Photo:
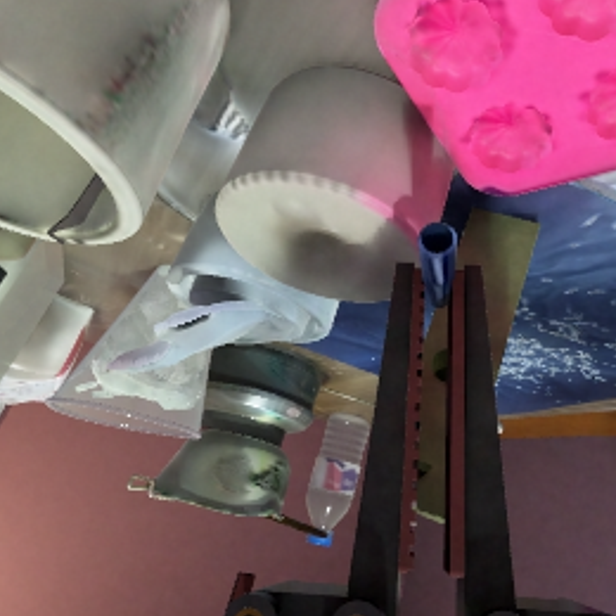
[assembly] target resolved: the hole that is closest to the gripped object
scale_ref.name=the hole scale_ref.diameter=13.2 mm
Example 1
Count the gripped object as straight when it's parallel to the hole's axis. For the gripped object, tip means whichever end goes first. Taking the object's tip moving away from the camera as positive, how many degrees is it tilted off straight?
8°

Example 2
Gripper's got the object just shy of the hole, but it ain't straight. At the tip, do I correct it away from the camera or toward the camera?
Toward

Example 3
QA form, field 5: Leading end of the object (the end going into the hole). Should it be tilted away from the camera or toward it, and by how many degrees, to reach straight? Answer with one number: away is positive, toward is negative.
-8°

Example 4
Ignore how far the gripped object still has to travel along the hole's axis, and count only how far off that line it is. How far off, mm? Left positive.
4.4 mm

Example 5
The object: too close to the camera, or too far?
Too far
